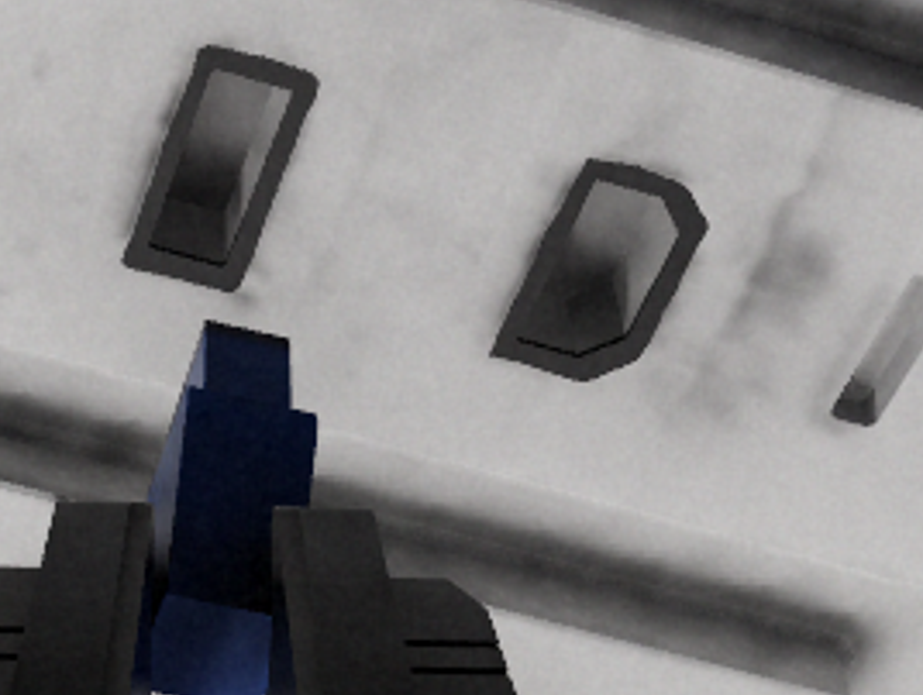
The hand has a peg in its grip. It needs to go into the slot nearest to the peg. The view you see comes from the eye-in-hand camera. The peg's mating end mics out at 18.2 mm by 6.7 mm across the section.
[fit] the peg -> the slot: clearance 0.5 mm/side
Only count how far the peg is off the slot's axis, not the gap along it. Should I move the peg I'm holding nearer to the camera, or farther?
I should move it nearer.
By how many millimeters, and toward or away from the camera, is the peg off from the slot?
3 mm away from the camera.
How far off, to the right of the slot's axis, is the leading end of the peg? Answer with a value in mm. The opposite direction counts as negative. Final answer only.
0
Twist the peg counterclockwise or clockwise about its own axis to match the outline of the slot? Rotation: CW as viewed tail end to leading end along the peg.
clockwise
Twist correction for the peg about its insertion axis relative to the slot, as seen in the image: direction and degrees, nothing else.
clockwise 2.9°
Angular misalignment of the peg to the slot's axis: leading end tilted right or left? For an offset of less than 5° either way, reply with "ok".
ok
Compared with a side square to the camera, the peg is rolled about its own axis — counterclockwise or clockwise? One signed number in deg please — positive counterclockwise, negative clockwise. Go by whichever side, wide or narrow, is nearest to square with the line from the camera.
-14.4
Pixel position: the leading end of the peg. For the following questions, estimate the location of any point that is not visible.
(216, 418)
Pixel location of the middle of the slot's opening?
(218, 171)
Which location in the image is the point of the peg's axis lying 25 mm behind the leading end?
(212, 645)
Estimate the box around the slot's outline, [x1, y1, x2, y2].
[146, 67, 295, 269]
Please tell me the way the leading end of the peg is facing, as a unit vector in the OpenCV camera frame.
[0.05, -0.63, 0.78]
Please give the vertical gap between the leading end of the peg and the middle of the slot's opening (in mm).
33 mm
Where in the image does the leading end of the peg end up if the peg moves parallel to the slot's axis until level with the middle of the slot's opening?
(217, 200)
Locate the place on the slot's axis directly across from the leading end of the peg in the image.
(218, 387)
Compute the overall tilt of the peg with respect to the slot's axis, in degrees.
2.7°
